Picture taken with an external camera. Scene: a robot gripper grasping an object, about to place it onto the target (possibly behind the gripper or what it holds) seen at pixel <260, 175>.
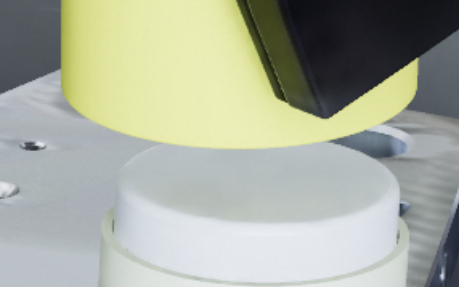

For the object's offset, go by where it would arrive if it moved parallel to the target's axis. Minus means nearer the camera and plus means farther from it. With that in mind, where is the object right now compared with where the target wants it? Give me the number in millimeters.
-2.2 mm

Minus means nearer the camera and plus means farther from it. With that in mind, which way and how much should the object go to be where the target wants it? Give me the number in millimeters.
+2.2 mm

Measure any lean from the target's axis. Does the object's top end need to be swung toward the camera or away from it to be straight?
The top end needs to be swung away from the camera.

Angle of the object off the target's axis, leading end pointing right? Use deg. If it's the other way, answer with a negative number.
+2

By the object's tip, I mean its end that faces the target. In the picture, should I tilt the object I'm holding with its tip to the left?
Yes
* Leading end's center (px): [241, 82]
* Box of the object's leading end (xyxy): [61, 23, 416, 149]
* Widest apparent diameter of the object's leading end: 355 px
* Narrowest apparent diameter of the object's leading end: 126 px
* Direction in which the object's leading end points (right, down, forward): [-0.07, 0.96, 0.28]
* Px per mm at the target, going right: 11.5

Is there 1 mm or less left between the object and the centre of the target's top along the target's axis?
No
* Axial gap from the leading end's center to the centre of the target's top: 9.2 mm
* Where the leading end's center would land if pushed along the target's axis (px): [235, 183]
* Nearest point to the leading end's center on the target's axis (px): [266, 76]
